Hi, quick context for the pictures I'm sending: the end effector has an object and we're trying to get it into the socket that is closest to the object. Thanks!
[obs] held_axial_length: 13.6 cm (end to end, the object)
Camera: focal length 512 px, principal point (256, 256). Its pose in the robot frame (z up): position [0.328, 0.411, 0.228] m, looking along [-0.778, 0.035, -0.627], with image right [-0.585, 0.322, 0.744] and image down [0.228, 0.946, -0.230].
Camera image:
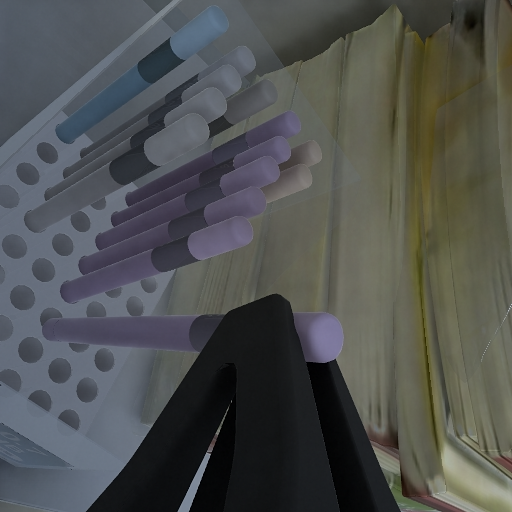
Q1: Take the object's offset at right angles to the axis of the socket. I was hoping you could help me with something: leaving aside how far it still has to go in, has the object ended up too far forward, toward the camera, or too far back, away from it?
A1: forward
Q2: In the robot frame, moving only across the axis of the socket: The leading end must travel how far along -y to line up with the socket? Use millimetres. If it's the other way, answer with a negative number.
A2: 3
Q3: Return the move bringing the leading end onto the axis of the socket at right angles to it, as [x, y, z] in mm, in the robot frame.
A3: [-3.1, -3.4, 0.0]
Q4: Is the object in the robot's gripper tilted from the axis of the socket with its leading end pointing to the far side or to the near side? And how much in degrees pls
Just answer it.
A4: far side, 10 deg
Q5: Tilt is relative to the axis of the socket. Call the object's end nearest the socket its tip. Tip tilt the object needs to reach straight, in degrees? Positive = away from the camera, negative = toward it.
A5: -10°
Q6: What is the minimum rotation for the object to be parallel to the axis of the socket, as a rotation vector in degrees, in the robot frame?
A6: [5, -10, 0]
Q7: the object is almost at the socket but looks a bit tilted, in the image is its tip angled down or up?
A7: its tip is angled up.
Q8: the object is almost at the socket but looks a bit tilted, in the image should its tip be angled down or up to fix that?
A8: its tip should be angled down.
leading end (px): (52, 329)
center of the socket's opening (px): (52, 319)
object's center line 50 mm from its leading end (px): (111, 331)
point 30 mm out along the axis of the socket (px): (95, 306)
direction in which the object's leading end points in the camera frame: [-0.65, 0.10, 0.75]
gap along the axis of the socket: 3 mm
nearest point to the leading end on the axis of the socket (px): (56, 318)
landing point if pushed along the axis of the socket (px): (48, 330)
